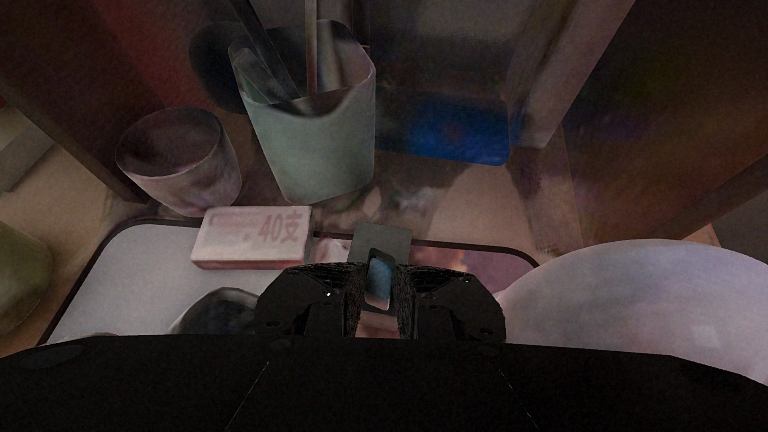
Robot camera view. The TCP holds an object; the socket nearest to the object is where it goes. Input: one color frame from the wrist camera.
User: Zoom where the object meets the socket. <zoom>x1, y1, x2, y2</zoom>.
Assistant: <zoom>290, 200, 460, 370</zoom>
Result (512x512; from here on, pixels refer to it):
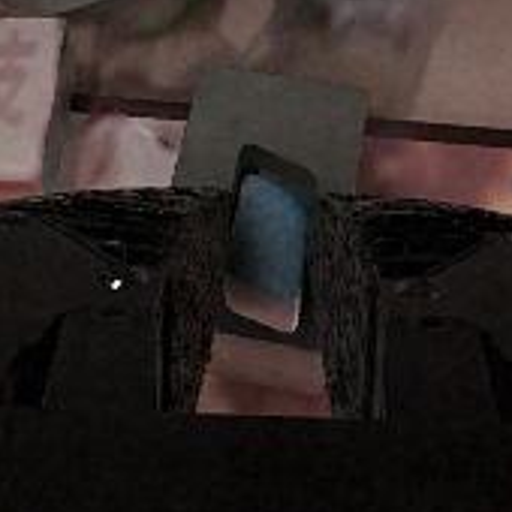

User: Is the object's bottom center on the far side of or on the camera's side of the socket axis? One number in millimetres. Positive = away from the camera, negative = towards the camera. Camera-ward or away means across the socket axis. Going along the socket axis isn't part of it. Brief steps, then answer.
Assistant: Bottom at (268, 272), socket at (272, 209)
Gap along the axis ≈ 6.2 mm
Pushed straight in, it lands at (268, 284)
Its miss has a component of 75.0 px towards the camera
Scale that way ≈ 5.32 px/mm
Offset = 75.0 / 5.32 = 14.1 mm
Answer: -14.1

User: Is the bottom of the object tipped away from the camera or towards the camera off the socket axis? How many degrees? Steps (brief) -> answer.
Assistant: If it were straight, the object would be seen about 19° from end-on
It's seen about 23° from end-on
Its back end leans 23 - 19 = 4° away from the camera, so its bottom points towards the camera
Answer: Towards, 4°

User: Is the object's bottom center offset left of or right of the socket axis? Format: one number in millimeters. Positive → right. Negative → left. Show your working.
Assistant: Bottom at (268, 272), socket at (272, 209)
Gap along the axis ≈ 6.2 mm
Pushed straight in, it lands at (268, 284)
Its miss has a component of 2.5 px left
Scale that way ≈ 5.56 px/mm
Offset = 2.5 / 5.56 = 0.4 mm
Answer: -0.4
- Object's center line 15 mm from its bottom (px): (270, 234)
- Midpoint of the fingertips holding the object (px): (269, 221)
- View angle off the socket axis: 22°
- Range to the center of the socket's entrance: 18.1 cm
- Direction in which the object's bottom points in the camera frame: [-0.03, 0.59, 0.81]
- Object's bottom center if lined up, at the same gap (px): (273, 196)
